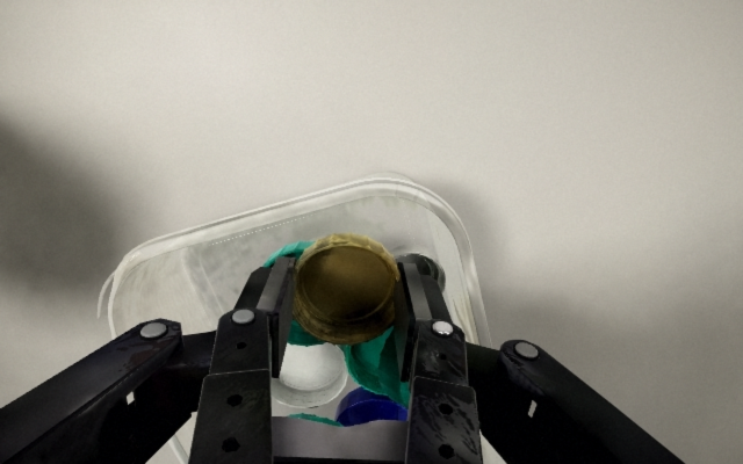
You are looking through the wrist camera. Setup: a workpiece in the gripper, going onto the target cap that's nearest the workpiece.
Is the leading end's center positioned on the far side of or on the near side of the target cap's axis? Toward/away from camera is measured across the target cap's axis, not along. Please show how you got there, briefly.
Leading end at x=346, y=281, target cap at x=305, y=299
Gap along the axis ≈ 1.8 mm
Pushed straight on, it lands at x=346, y=279
Its miss has a component of 26.3 px to the near side
Scale that way ≈ 2.42 px/mm
Offset = 26.3 / 2.42 = 10.9 mm
=> near side
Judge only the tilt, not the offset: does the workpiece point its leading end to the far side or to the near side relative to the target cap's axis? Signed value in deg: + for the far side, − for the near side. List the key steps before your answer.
Leading end at x=346, y=281
10 mm back along its center line: x=346, y=295
If it were straight, that would be at x=346, y=293
The difference has a component of 1.6 px to the far side
At about 2.63 px/mm, that's 1.6 / 2.63 = 0.6 mm
Its rear end leans asin(0.6 / 10) = 3° that way, so its leading end points to the near side
=> -3
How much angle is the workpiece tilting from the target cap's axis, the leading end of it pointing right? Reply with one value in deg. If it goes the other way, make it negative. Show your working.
Leading end at x=346, y=281
10 mm back along its center line: x=346, y=295
If it were straight, that would be at x=346, y=293
The difference has a component of 0.3 px right
At about 2.9 px/mm, that's 0.3 / 2.9 = 0.1 mm
Its rear end leans asin(0.1 / 10) = 1° that way, so its leading end points left
=> -1
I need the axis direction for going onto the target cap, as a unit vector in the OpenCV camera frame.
[-0.04, -0.31, 0.95]
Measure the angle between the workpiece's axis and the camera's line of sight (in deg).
29°
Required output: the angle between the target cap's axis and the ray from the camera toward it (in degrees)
28°
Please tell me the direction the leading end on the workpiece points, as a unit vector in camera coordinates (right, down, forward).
[-0.04, -0.36, 0.93]
